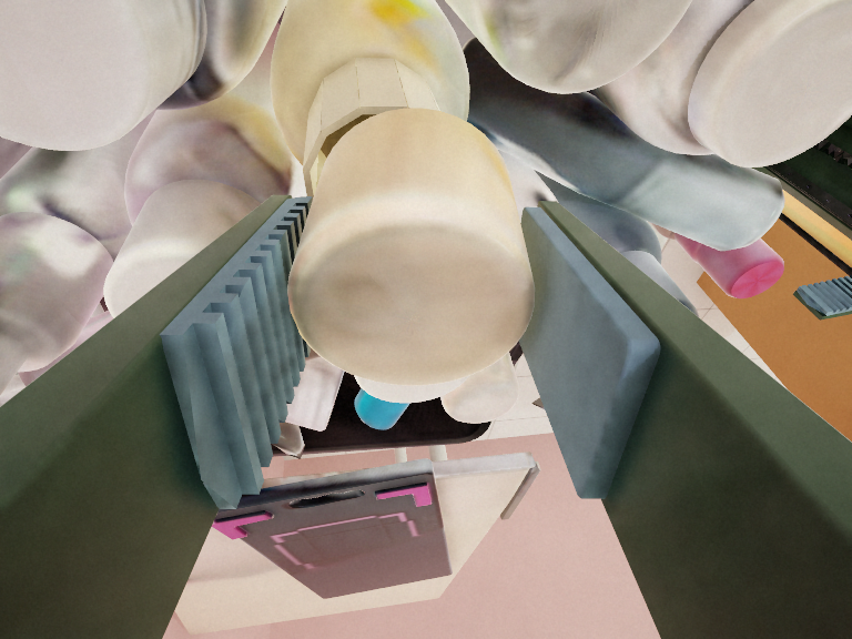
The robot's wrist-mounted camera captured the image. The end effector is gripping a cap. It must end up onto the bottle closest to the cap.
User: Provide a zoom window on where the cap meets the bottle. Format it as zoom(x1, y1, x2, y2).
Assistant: zoom(220, 30, 590, 400)
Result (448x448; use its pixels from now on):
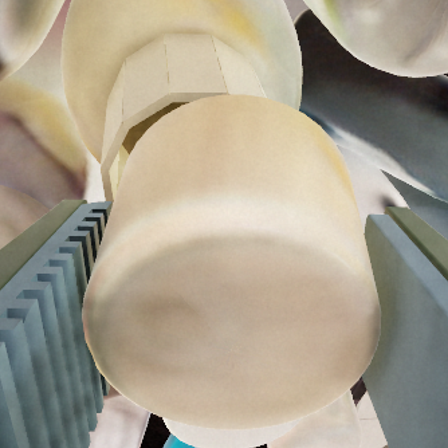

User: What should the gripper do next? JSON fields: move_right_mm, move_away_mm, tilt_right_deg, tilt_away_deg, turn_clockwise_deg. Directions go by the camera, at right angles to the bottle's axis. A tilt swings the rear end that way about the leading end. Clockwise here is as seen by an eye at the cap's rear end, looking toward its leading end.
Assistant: {"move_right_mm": -5.5, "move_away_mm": -2.3, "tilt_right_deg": 7, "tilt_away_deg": 2, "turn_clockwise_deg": 0}
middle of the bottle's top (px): (200, 191)
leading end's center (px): (237, 213)
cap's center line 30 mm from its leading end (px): (236, 337)
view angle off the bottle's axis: 30 degrees
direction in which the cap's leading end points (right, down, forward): [-0.01, -0.72, 0.69]
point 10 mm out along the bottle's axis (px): (205, 223)
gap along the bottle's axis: 5.4 mm
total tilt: 7 degrees
